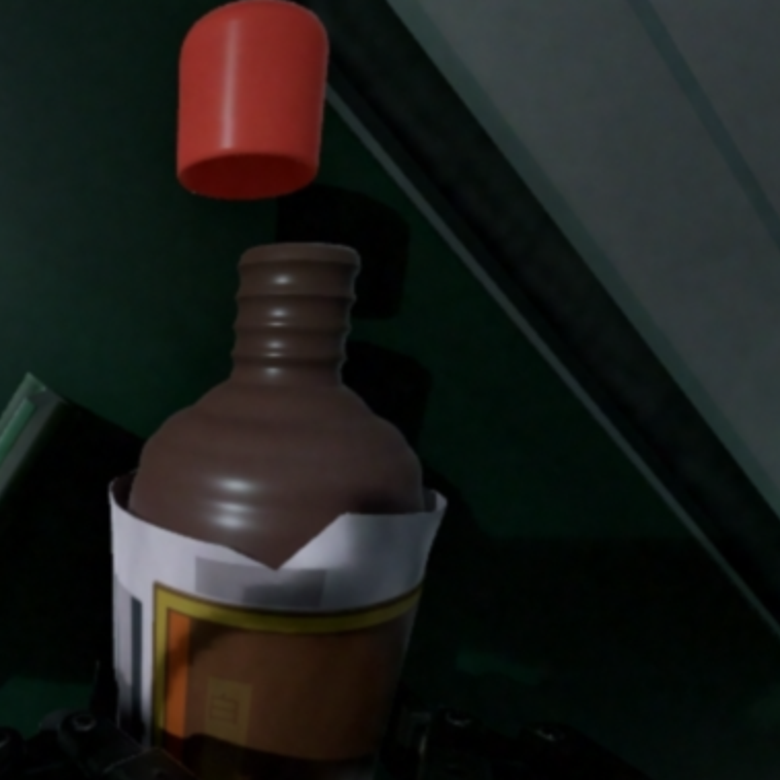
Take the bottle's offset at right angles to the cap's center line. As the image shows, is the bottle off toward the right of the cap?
Yes
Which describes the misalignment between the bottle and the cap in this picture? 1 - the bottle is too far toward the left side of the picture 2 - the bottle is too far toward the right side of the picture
2
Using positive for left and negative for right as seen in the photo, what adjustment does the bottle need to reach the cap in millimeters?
+11.6 mm
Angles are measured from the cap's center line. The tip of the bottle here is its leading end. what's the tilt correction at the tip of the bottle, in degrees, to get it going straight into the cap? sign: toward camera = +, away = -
-2°
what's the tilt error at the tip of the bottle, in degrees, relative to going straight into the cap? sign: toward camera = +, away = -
+2°
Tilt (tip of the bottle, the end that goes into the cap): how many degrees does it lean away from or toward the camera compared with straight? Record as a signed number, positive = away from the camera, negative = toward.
-2°
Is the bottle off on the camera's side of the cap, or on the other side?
the camera's side
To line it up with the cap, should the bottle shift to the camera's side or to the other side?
the other side
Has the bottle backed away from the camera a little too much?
No
